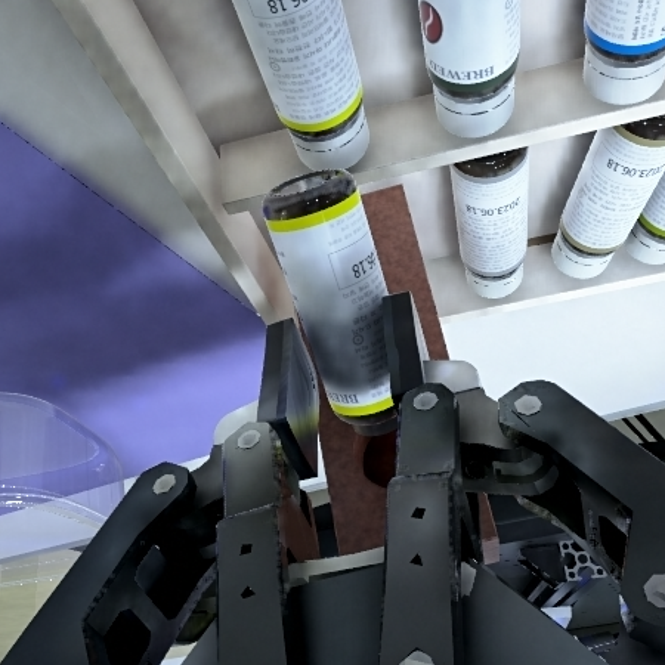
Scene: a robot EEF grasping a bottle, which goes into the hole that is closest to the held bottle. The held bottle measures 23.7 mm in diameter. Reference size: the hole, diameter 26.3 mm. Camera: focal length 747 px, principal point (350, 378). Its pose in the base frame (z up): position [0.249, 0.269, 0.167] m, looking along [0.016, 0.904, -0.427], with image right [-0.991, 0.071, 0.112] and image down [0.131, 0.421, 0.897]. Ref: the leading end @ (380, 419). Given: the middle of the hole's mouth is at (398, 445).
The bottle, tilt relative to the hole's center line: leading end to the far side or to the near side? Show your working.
If it were straight, the bottle would be seen about 23° from end-on
It's seen about 59° from end-on
Its tail end leans 59 - 23 = 36° to the far side, so its leading end points to the near side
Final answer: Near side

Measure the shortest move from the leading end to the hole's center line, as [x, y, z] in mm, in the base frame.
[-3.3, -0.4, 5.3]

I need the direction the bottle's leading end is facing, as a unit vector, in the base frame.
[-0.16, 0.79, 0.59]

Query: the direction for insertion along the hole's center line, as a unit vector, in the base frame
[-0.12, 0.99, 0.00]

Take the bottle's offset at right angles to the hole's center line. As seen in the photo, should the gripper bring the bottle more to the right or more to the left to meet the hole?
It should bring it more to the right.

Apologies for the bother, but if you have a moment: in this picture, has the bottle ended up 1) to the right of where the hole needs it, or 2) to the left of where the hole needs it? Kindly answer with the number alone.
2

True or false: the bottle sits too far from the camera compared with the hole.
True

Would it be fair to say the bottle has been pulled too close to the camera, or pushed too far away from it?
pushed

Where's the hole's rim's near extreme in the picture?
(415, 486)

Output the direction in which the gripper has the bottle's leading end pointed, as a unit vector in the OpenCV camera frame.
[0.28, 0.84, 0.46]

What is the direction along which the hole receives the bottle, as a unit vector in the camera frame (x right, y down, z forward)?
[0.19, 0.40, 0.90]

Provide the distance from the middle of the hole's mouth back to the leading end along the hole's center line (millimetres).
8.7 mm

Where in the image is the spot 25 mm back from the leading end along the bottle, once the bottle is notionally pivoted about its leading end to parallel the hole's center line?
(365, 384)

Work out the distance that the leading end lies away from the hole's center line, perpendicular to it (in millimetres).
6.2 mm
